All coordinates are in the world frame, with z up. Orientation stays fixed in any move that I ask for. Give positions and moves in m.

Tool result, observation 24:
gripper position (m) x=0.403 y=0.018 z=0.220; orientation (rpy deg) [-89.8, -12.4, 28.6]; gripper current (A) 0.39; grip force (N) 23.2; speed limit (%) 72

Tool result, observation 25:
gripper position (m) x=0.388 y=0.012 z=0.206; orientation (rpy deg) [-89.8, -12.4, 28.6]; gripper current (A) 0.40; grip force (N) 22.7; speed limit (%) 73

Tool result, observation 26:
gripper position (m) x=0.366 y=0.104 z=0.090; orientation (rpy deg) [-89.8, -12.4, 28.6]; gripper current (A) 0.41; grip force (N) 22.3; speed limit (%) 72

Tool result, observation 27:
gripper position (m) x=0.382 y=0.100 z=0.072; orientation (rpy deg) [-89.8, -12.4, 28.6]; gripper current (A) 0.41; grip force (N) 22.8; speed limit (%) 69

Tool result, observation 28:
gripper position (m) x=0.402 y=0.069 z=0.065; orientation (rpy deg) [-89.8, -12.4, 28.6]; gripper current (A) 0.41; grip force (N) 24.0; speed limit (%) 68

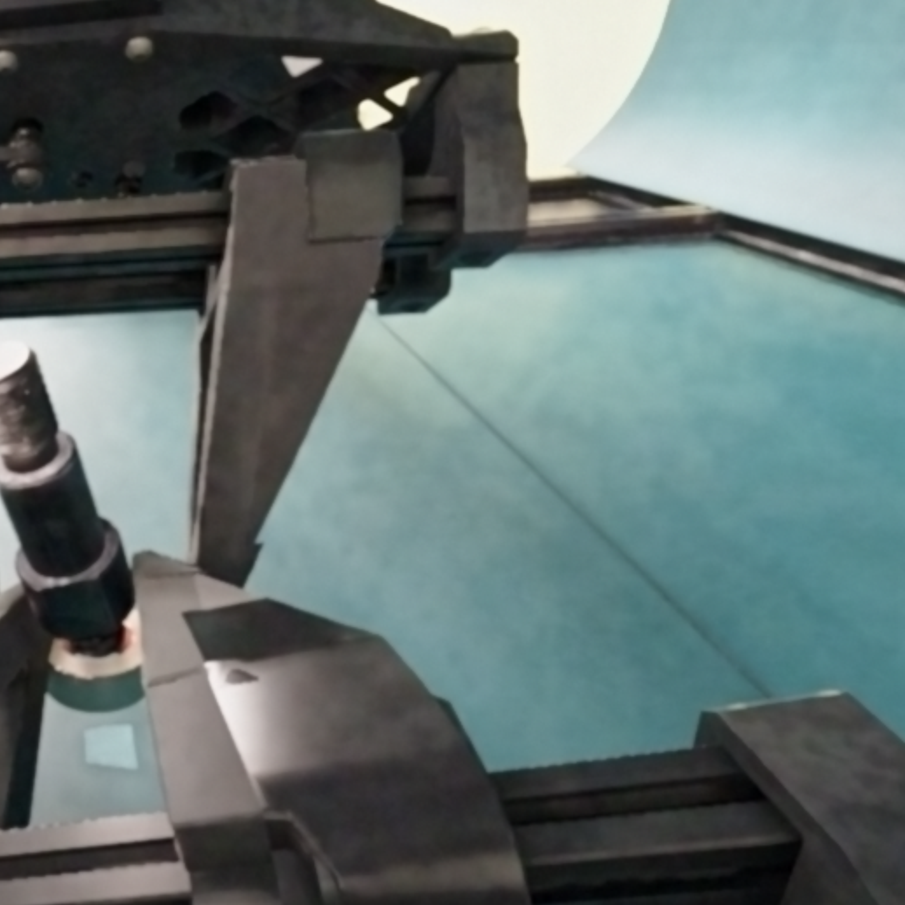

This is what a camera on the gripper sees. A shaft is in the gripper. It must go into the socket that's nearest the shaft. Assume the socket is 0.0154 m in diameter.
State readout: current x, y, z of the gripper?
x=0.402 y=0.069 z=0.065

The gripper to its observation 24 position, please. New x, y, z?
x=0.403 y=0.018 z=0.220

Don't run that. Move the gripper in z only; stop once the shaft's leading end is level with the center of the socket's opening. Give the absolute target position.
x=0.402 y=0.069 z=0.063
